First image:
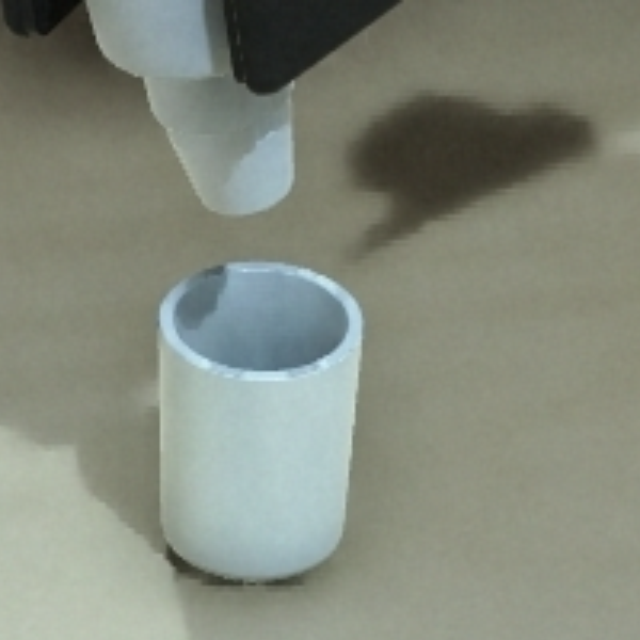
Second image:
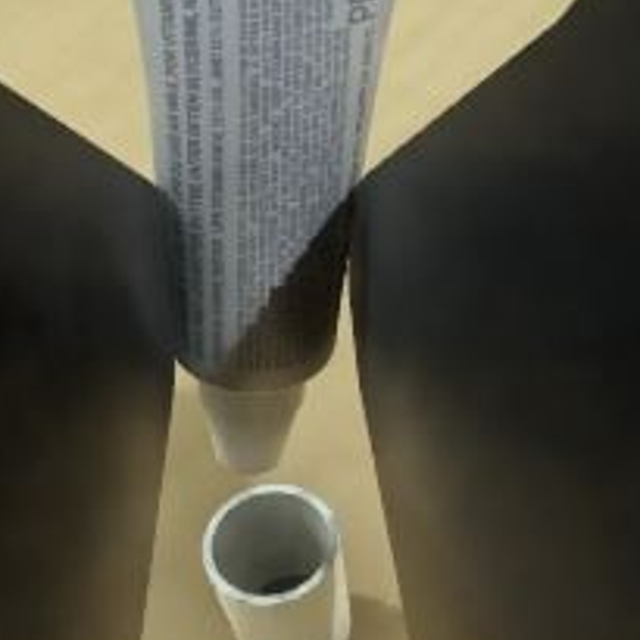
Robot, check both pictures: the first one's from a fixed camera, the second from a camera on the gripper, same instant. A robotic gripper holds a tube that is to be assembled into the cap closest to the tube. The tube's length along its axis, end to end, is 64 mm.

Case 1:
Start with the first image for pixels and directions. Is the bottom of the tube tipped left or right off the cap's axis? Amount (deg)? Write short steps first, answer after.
Bottom at [248, 193]
10 mm back along its center line: [219, 81]
If it were straight, that would be at [251, 77]
The difference has a component of 32.0 px left
At about 13.95 px/mm, that's 32.0 / 13.95 = 2.3 mm
Its top leans asin(2.3 / 10) = 13° that way, so its bottom points right
=> right, 13°
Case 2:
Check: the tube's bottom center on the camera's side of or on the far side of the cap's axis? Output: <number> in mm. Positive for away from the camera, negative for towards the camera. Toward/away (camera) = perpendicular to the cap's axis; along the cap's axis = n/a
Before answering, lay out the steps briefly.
The first image: bottom at [248, 193], cap at [260, 320]
The second image: bottom at [249, 455], cap at [270, 542]
Let g be the gap along the axis, d the offset away from the first image's camera, and s the offset to the right in the first image
s ≈ -1.2 mm
In the first image it looks 9.1 mm out along the axis: 0.82 g + 0.57 d = 9.1
In the second image it looks 9.0 mm out along the axis: 0.54 g - 0.8 d - 0.28 s = 9.0
Solving: g = 12.7 mm, d = -2.3 mm
=> -2.3
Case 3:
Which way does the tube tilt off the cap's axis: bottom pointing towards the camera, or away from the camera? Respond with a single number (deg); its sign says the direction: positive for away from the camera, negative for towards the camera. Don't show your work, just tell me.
+1
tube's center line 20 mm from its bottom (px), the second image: [255, 303]
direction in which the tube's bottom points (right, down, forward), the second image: [-0.04, 0.79, 0.61]
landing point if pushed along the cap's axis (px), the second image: [268, 522]
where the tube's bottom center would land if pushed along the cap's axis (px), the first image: [244, 337]
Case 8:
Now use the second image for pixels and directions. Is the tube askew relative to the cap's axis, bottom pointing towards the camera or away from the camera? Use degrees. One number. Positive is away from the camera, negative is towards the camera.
-6
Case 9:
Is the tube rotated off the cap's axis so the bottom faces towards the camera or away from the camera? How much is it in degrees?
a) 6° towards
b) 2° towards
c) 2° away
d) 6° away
a
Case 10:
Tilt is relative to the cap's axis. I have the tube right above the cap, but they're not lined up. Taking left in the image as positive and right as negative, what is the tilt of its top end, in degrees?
-12°
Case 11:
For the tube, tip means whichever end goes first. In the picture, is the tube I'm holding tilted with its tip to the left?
Yes
